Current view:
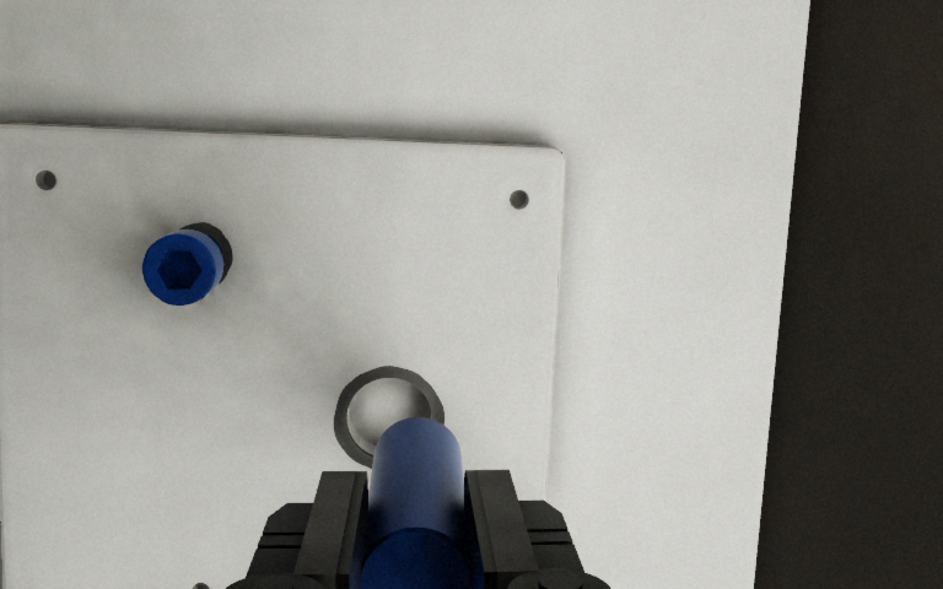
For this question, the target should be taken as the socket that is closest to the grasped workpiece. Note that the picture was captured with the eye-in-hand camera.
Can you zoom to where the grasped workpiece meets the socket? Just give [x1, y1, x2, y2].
[300, 309, 580, 589]
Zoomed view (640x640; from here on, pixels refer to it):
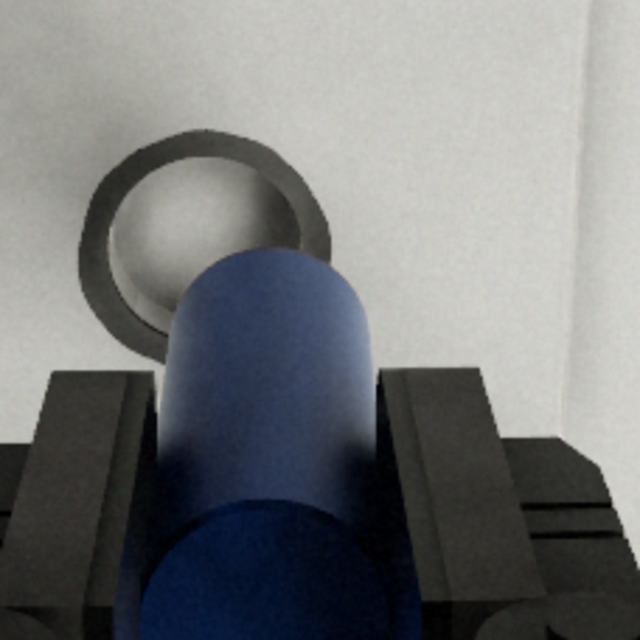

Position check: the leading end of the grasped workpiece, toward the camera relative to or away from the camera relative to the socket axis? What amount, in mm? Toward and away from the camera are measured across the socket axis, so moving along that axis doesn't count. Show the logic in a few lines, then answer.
Leading end at (270,340), socket at (205,251)
Gap along the axis ≈ 16.2 mm
Pushed straight in, it lands at (269,280)
Its miss has a component of 26.5 px away from the camera
Scale that way ≈ 10.96 px/mm
Offset = 26.5 / 10.96 = 2.4 mm
So: away, 2.4 mm

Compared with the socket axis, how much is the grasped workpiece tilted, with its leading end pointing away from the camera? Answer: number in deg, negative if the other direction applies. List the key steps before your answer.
Leading end at (270,340)
30 mm back along its center line: (267,495)
If it were straight, that would be at (270,483)
The difference has a component of 12.8 px away from the camera
At about 13.82 px/mm, that's 12.8 / 13.82 = 0.9 mm
Its tail end leans asin(0.9 / 30) = 2° that way, so its leading end points toward the camera
So: -2

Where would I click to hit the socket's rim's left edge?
(106,248)

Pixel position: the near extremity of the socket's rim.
(209,156)

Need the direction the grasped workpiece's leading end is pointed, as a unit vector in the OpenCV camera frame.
[-0.04, -0.20, 0.98]
